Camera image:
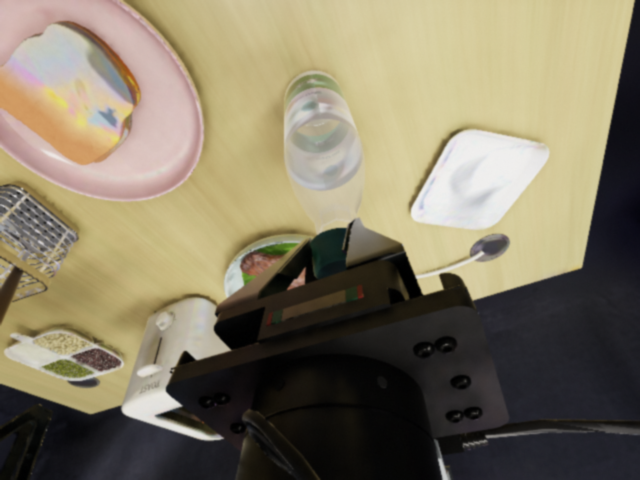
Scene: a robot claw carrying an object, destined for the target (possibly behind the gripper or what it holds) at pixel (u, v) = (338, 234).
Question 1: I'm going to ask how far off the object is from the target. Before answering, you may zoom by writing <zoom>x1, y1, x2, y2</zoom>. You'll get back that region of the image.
<zoom>300, 180, 400, 280</zoom>
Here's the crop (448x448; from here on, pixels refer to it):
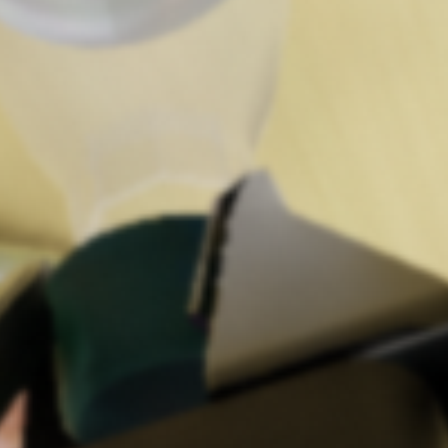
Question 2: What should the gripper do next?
Swing the object's rear end 11 deg towards the camera, pivoting on its leading end. Move the object 1.6 mm right. Then guide it straight on.
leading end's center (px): (167, 291)
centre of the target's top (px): (171, 244)
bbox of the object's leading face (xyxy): [43, 214, 291, 357]
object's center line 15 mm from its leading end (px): (183, 391)
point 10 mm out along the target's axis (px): (181, 297)
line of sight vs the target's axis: 43 deg
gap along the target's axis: 8.4 mm
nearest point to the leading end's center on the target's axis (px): (180, 288)
